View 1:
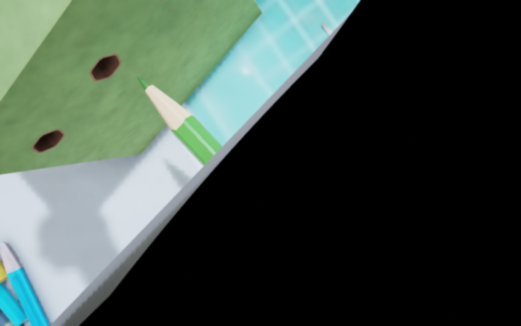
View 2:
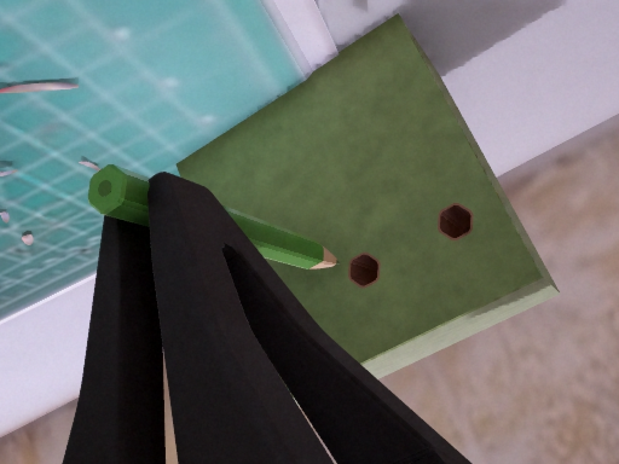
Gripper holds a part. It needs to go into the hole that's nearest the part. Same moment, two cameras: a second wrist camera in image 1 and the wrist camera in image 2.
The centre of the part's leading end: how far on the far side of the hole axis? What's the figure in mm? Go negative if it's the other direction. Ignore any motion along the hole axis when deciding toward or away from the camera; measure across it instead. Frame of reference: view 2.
+5.1
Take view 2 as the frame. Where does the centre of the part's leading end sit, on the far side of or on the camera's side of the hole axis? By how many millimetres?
5.1 mm to the far side
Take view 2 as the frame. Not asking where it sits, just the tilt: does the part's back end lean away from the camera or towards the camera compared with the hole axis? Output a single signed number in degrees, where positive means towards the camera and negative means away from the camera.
+1
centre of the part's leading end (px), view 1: (137, 76)
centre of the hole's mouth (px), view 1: (105, 67)
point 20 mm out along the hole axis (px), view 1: (153, 117)
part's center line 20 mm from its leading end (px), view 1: (183, 125)
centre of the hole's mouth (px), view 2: (364, 270)
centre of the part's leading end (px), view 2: (339, 263)
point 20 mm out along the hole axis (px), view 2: (337, 261)
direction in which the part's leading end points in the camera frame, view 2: [0.42, 0.16, 0.89]
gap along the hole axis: 6.9 mm
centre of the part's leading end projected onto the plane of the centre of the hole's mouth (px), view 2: (348, 266)
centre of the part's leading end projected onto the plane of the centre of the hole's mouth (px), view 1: (121, 59)
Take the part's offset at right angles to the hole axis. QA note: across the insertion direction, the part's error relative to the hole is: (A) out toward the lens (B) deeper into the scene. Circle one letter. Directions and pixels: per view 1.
B
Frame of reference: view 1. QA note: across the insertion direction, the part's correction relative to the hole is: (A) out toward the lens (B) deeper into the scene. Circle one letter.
A
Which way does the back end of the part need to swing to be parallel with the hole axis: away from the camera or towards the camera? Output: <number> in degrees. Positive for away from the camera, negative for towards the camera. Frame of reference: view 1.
0
